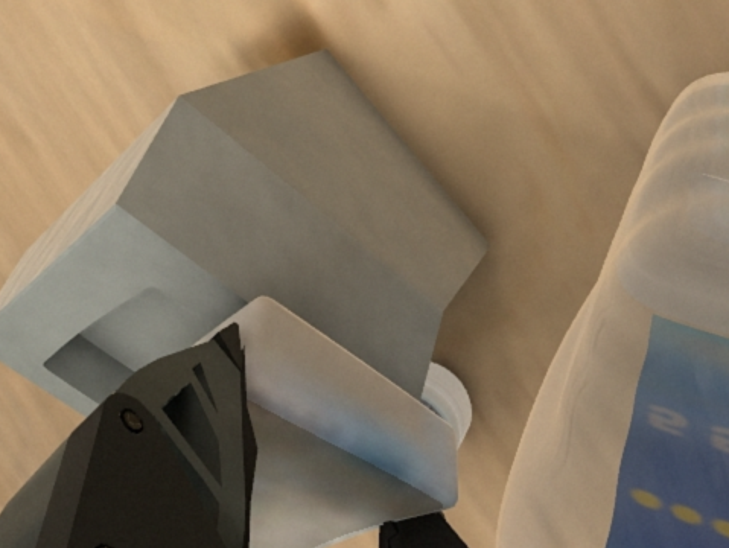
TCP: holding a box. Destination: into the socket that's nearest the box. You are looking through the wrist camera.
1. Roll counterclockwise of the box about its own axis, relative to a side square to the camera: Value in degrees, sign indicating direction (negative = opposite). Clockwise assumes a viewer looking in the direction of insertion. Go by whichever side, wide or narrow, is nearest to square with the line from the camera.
-31.6
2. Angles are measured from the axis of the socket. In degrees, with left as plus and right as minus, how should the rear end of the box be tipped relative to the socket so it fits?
+5.4°
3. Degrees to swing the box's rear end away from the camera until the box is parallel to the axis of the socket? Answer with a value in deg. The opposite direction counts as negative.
11.1
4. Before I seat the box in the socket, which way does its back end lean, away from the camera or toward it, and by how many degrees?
Toward the camera, by 11.1 degrees.
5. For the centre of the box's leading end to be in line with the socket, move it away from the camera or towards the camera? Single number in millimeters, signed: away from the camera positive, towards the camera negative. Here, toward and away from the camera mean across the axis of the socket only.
28.9
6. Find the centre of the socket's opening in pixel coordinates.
(173, 385)
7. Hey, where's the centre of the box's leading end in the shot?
(264, 423)
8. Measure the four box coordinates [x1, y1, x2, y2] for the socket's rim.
[37, 279, 334, 464]
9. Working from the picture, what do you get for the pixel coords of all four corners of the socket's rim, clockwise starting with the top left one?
(37, 363), (152, 279), (334, 411), (189, 464)
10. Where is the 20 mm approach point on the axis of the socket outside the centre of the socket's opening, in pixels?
(143, 452)
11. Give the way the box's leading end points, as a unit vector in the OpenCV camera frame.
[0.21, -0.67, 0.71]
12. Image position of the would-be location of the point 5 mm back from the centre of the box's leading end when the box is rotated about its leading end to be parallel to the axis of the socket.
(257, 443)
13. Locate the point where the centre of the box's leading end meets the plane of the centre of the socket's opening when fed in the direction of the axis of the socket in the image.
(285, 366)
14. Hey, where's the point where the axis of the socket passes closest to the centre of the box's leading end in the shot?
(150, 436)
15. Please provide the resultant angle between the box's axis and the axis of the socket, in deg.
12.3
